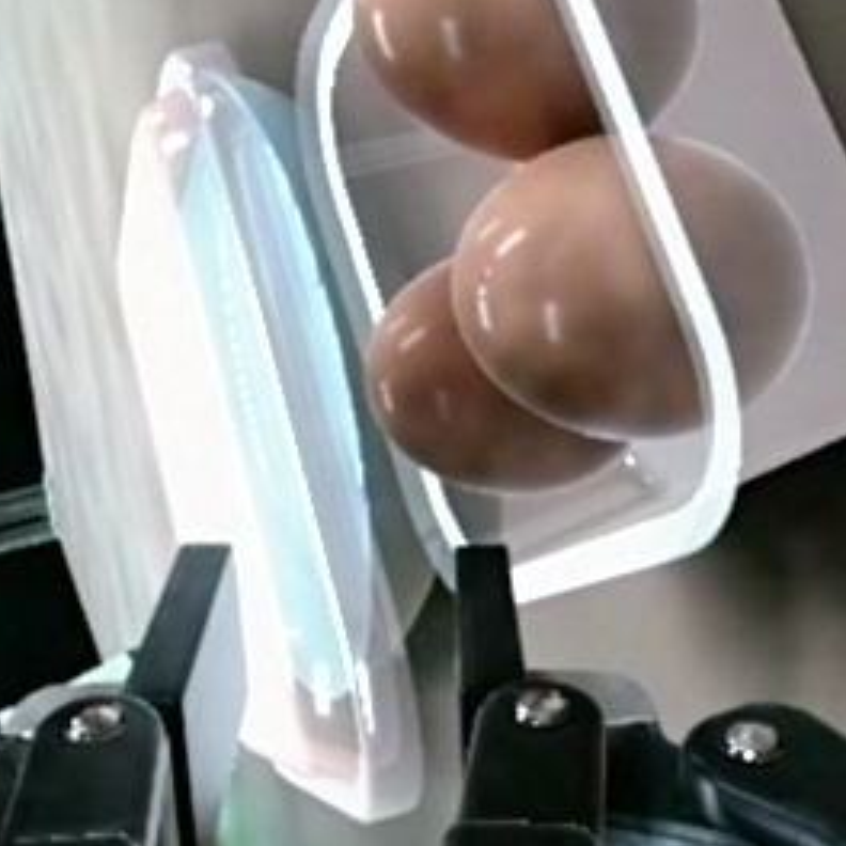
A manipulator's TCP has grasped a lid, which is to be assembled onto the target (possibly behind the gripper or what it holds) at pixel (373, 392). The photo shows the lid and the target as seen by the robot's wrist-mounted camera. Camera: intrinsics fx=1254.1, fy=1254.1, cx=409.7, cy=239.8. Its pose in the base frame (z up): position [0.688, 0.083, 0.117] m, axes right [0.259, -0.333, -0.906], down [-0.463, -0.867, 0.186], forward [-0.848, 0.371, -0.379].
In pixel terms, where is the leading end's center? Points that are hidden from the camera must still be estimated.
(266, 439)

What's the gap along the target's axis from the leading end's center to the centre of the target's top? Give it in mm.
15.8 mm

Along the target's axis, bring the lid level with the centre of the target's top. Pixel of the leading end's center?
(361, 414)

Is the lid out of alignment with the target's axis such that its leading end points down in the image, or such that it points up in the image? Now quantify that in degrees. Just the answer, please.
0°

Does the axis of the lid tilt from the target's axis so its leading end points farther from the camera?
No

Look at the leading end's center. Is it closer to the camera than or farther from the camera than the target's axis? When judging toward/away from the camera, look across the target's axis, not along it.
Farther

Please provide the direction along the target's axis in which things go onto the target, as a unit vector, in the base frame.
[0.00, 0.00, -1.00]

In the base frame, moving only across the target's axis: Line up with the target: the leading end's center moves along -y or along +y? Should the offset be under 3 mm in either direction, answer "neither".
neither

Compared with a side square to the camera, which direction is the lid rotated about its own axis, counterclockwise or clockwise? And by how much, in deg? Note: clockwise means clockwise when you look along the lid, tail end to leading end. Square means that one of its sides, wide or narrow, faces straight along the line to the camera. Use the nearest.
Counterclockwise, 7°

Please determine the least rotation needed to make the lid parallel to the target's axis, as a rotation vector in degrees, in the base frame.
[1, 4, 0]

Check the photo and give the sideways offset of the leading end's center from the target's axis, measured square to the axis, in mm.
9.0 mm

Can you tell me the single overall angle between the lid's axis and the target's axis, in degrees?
4°
